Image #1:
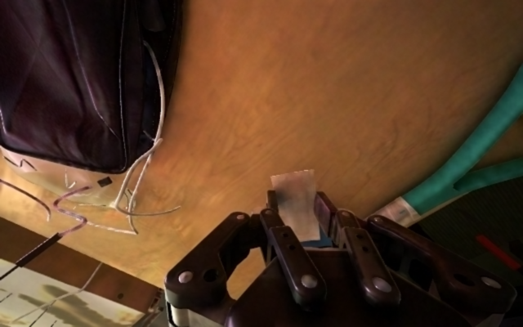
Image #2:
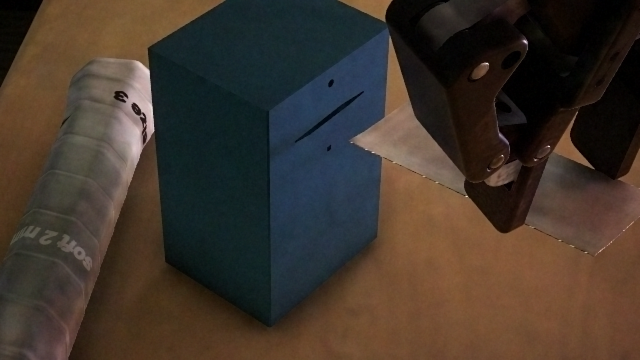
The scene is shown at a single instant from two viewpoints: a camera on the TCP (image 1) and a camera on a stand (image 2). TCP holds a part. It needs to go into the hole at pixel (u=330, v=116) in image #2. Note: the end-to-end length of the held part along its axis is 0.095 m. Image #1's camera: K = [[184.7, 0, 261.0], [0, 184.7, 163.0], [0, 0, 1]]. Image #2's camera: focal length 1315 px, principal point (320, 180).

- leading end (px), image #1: (303, 241)
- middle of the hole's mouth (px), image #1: (315, 248)
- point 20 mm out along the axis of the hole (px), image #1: (313, 236)
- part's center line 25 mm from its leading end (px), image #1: (301, 227)
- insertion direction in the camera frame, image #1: [0.28, 0.86, 0.43]
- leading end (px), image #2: (383, 117)
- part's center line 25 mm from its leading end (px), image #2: (441, 143)
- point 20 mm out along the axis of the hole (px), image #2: (376, 140)
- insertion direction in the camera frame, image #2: [-0.77, -0.42, 0.48]
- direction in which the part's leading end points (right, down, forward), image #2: [-0.73, -0.37, 0.58]
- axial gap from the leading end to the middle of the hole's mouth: 14.2 mm
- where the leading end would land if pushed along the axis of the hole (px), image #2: (350, 101)
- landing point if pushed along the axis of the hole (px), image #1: (305, 249)

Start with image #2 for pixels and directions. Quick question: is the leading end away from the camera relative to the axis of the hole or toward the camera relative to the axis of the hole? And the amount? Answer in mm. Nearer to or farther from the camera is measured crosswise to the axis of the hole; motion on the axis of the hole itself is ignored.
away, 8.1 mm

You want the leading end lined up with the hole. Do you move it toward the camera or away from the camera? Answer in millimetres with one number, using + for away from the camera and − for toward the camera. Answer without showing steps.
-8.1

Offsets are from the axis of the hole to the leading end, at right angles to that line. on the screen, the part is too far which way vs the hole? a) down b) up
b

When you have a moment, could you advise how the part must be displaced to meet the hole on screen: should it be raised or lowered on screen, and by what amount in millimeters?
Lowered, 7.8 mm

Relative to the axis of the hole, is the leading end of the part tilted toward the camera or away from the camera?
away

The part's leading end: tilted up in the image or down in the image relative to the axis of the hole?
down

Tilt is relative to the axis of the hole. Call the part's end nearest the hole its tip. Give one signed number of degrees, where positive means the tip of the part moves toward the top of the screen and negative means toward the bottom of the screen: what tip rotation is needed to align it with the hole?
2

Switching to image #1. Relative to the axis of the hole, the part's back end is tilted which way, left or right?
right

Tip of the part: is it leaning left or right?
Left.
